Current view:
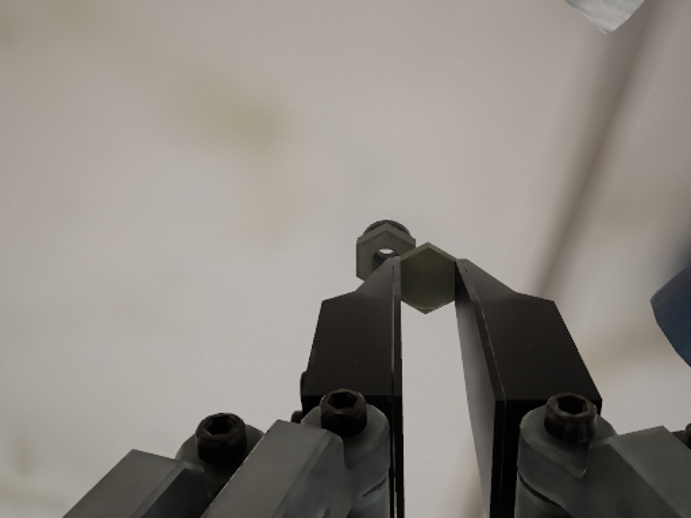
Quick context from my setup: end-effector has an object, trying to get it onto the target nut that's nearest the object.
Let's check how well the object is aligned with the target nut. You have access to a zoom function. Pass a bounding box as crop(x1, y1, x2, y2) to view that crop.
crop(300, 90, 570, 360)
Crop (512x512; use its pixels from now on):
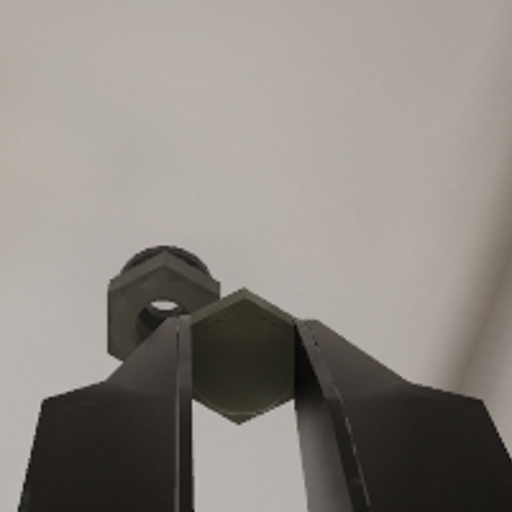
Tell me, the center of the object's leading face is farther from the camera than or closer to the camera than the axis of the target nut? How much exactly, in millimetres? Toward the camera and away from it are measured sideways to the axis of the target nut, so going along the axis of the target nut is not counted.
closer, 3.8 mm
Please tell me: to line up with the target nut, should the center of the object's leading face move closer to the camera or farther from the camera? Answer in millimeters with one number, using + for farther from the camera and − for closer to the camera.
3.8
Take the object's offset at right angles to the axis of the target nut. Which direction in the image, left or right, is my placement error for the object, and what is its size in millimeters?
Right, 9.0 mm
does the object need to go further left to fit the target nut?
yes
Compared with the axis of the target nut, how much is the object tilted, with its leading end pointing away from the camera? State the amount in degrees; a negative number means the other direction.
1
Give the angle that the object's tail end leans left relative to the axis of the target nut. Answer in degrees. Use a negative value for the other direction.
-1
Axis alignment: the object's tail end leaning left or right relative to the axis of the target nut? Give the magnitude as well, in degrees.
right, 1 degree
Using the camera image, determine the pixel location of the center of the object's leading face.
(240, 348)
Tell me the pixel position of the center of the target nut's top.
(163, 327)
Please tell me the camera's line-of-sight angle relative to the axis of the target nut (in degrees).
23 degrees
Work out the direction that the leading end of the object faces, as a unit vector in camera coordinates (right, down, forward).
[0.07, -0.36, 0.93]
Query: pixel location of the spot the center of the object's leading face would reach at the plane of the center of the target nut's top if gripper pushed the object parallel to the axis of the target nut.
(237, 300)
